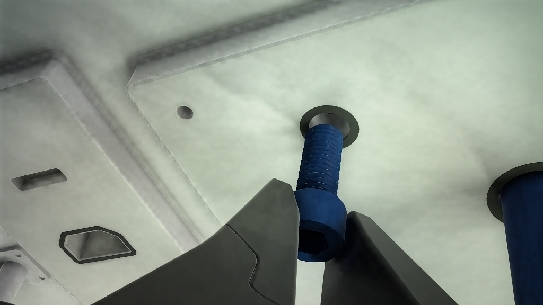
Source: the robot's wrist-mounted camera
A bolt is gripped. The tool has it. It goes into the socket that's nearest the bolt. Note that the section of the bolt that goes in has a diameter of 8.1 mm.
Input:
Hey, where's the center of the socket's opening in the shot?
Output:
(329, 128)

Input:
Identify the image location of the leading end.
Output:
(324, 137)

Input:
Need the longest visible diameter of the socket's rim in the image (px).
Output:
41

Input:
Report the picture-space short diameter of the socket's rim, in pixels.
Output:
31

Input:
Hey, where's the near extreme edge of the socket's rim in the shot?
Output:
(331, 112)

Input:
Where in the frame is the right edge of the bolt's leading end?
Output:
(343, 140)

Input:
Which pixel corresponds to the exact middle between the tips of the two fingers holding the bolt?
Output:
(312, 210)

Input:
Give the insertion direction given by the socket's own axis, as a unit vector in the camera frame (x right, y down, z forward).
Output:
[0.16, -0.68, 0.71]

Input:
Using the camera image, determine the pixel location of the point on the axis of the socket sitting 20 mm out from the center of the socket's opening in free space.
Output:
(319, 196)

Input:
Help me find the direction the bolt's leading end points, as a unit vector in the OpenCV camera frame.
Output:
[0.16, -0.69, 0.70]

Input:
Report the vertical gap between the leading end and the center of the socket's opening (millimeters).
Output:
1.5

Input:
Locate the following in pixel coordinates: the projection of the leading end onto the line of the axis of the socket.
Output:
(328, 133)

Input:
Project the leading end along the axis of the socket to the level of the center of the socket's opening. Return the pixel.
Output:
(325, 133)

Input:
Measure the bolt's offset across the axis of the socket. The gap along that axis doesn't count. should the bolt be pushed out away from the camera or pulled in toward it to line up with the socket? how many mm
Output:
pulled in toward the camera, 1.5 mm

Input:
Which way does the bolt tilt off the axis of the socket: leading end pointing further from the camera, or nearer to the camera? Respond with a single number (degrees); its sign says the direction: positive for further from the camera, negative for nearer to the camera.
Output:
-1

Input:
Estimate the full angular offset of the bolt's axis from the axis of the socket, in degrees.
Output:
1
